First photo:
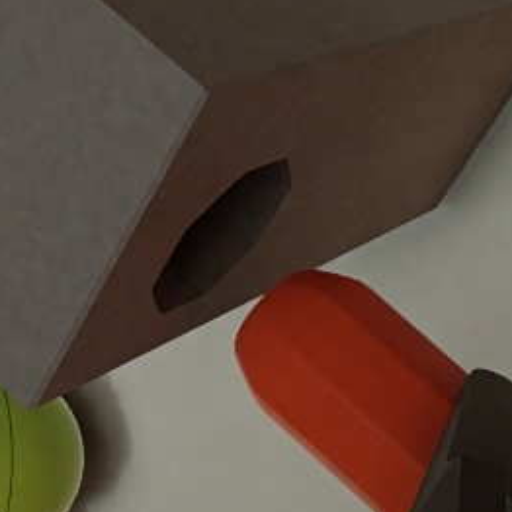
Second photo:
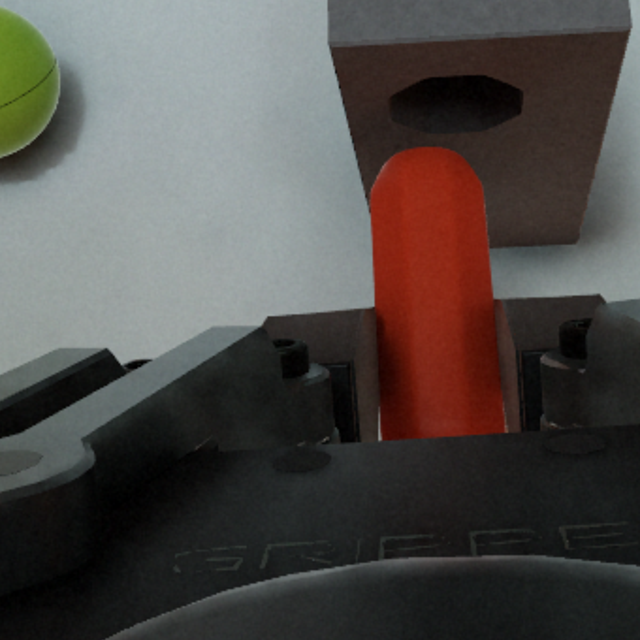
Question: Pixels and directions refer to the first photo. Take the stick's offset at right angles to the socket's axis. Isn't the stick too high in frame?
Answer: No

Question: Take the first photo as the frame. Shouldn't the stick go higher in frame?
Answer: Yes

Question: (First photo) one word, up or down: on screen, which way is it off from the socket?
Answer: down

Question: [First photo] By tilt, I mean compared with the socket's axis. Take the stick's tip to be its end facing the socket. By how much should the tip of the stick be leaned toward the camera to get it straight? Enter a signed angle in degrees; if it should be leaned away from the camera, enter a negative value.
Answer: 3.7°

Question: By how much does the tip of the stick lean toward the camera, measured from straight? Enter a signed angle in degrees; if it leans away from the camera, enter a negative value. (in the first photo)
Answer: -3.7°

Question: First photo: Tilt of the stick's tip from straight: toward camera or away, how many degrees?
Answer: Away, 3.7°

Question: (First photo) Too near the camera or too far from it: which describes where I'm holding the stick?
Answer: Too far from it.

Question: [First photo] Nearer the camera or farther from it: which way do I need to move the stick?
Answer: Nearer the camera.

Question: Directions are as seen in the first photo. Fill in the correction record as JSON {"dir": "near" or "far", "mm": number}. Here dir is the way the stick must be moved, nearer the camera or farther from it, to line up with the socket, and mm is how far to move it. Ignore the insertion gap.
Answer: {"dir": "near", "mm": 5.9}
